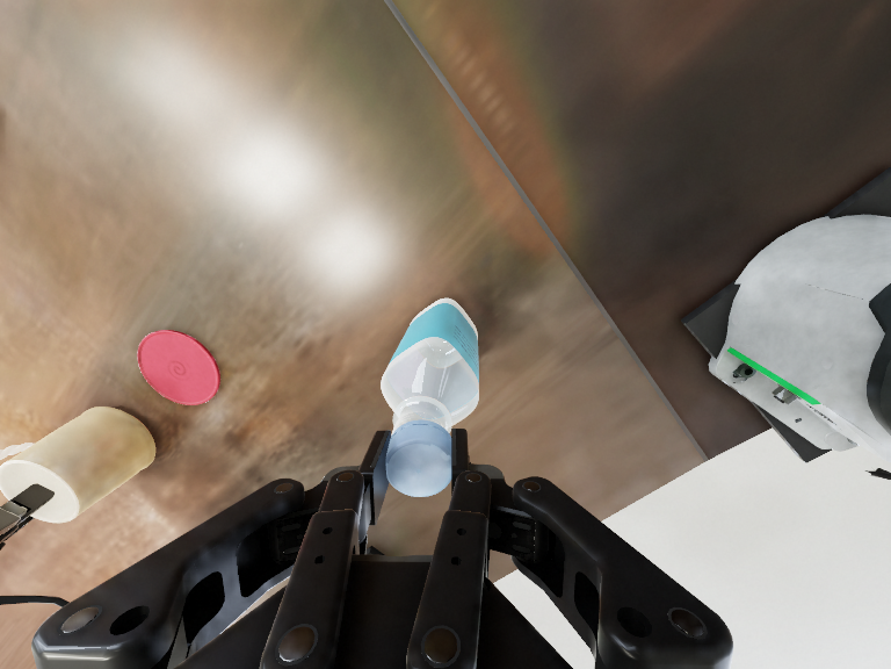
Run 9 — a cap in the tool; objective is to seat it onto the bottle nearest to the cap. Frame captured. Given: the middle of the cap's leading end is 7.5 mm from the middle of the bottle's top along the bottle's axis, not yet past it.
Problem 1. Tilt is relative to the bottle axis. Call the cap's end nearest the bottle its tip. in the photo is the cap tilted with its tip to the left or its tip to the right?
left

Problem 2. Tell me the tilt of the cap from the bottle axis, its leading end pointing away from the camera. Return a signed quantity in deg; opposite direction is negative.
4.5

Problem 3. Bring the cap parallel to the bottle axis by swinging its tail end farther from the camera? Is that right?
yes
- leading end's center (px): (421, 447)
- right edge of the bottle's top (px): (443, 448)
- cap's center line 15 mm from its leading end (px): (419, 469)
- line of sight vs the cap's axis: 36.3°
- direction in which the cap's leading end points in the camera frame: [0.00, -0.31, 0.95]
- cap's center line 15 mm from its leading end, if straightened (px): (416, 471)
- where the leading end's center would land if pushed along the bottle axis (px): (423, 437)
